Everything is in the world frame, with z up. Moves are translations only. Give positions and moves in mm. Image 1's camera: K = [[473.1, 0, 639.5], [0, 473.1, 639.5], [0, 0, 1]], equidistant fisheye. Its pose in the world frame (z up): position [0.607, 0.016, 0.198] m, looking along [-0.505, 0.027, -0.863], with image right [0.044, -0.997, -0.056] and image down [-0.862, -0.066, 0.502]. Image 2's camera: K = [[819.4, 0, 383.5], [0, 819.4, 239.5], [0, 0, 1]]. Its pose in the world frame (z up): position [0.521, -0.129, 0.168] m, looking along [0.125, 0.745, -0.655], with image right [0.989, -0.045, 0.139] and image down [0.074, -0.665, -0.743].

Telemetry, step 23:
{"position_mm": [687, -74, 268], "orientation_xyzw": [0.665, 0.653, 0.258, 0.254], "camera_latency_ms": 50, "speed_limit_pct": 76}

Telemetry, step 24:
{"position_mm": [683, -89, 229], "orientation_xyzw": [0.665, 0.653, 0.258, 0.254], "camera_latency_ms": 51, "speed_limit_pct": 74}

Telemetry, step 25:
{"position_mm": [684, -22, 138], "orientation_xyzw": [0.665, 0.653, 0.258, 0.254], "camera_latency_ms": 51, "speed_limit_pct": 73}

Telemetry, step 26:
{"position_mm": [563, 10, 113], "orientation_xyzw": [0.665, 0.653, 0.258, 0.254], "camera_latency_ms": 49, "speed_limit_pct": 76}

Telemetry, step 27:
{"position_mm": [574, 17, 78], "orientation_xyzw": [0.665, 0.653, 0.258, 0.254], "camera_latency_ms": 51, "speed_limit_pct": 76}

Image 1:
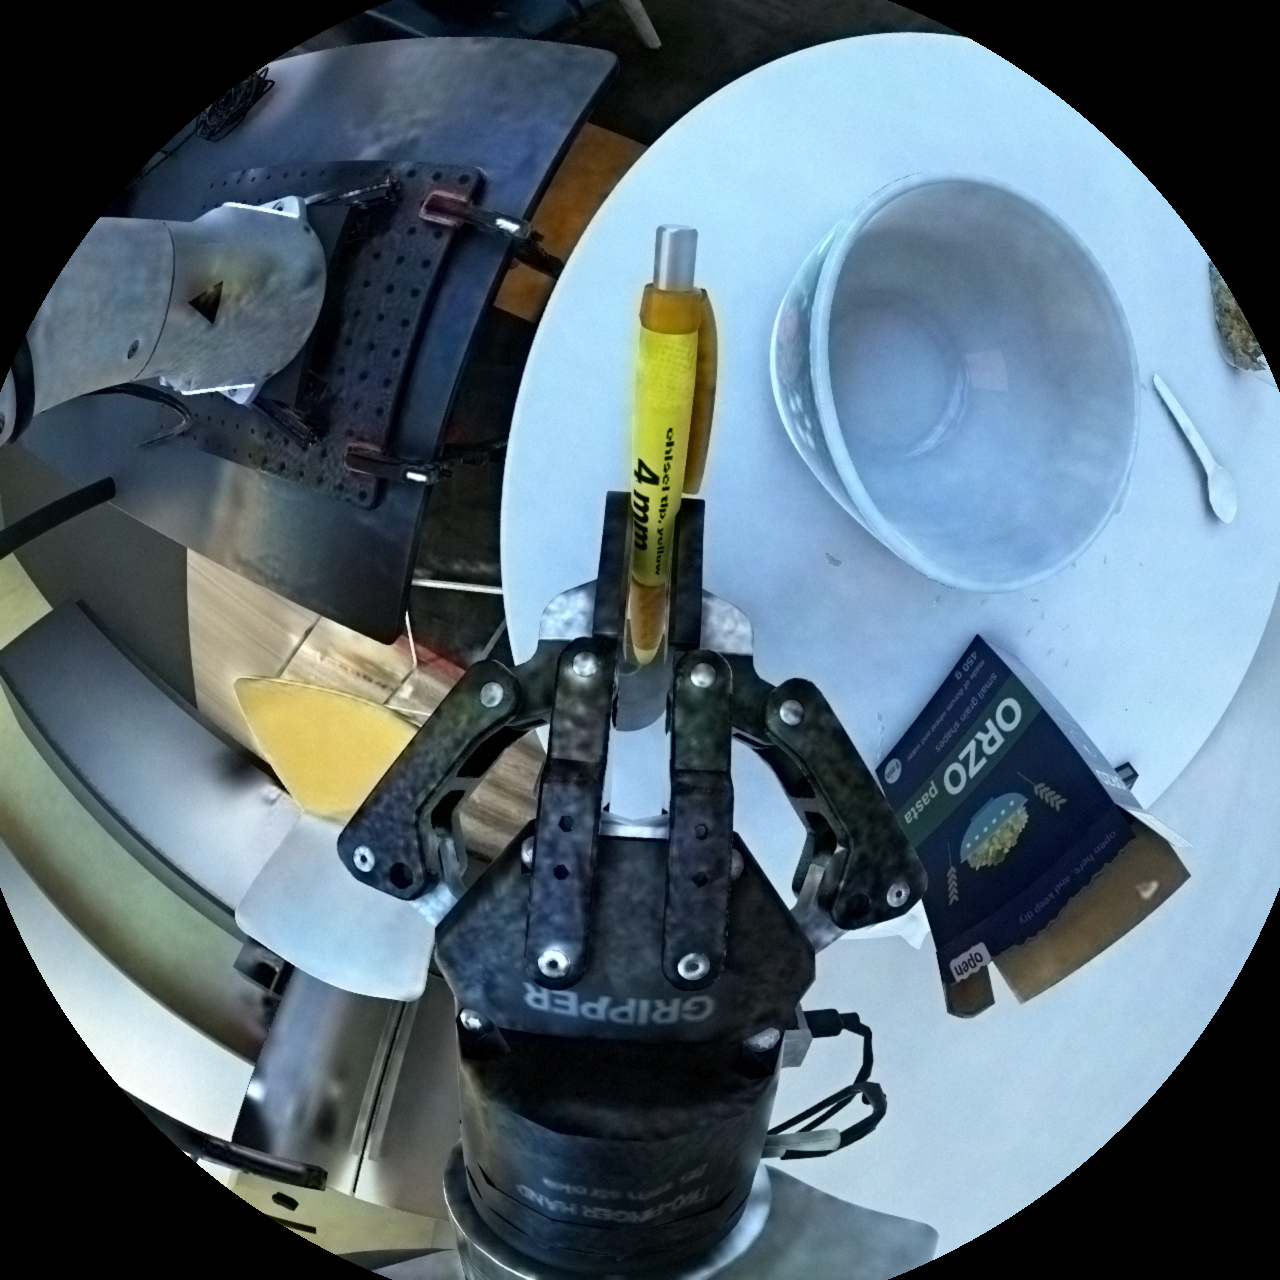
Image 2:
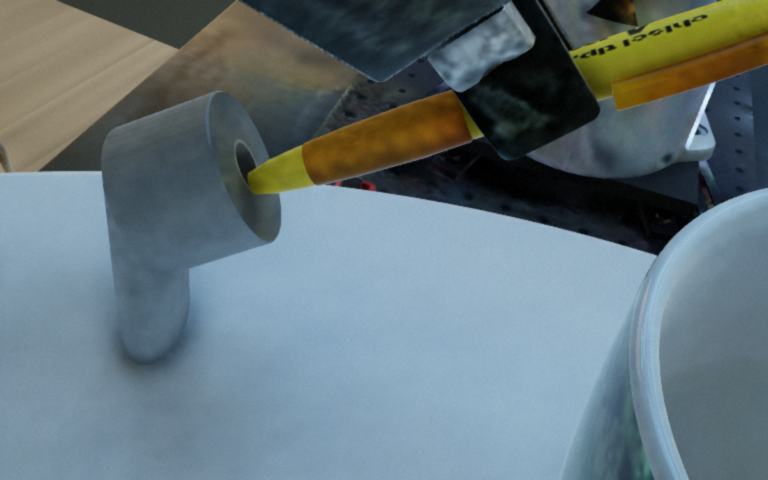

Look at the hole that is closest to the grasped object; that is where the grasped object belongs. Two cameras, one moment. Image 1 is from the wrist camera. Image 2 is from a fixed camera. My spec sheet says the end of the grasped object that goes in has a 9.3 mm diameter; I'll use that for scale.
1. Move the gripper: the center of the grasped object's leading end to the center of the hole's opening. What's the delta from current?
[-1, 7, -1]
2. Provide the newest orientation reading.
[0.665, 0.653, 0.258, 0.254]
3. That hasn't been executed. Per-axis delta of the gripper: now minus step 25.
[-110, 39, -60]
